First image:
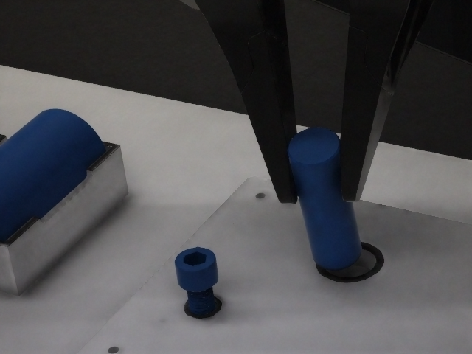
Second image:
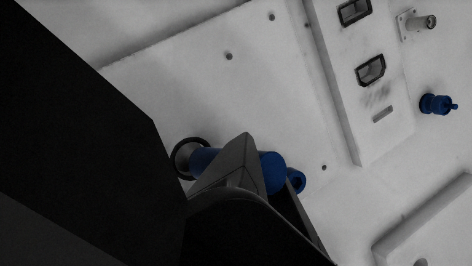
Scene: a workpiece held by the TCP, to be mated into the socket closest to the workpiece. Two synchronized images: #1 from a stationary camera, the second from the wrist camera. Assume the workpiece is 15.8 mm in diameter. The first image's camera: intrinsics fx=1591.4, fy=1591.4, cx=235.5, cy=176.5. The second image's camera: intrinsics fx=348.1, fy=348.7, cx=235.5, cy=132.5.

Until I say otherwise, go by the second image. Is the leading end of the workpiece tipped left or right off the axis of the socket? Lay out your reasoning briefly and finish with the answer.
Leading end at (202, 163)
30 mm back along its center line: (240, 168)
If it were straight, that would be at (227, 182)
The difference has a component of 14.3 px right
At about 2.29 px/mm, that's 14.3 / 2.29 = 6.2 mm
Its tail end leans asin(6.2 / 30) = 12° that way, so its leading end points left
Answer: Left
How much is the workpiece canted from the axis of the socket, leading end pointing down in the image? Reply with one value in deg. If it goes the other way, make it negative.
9
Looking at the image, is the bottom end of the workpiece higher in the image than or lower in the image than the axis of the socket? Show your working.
Leading end at (202, 163), socket at (192, 159)
Gap along the axis ≈ 4.9 mm
Pushed straight in, it lands at (199, 160)
Its miss has a component of 2.4 px down in the image
Scale that way ≈ 1.99 px/mm
Offset = 2.4 / 1.99 = 1.2 mm
Answer: Lower
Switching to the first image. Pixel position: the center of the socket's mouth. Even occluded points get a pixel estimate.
(349, 261)
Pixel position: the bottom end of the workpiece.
(337, 252)
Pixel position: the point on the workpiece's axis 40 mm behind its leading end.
(318, 167)
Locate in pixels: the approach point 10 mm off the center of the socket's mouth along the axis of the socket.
(347, 235)
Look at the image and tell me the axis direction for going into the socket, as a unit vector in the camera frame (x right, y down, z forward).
[0.11, 0.84, 0.53]
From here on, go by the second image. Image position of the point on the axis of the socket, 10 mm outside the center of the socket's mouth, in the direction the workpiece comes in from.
(198, 164)
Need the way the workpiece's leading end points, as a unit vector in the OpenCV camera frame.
[-0.59, 0.00, 0.81]
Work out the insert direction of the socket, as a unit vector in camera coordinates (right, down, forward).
[-0.41, -0.18, 0.89]
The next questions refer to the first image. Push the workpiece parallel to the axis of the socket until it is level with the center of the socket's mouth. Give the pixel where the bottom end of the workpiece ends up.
(338, 264)
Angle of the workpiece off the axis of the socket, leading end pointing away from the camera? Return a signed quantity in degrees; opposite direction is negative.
14
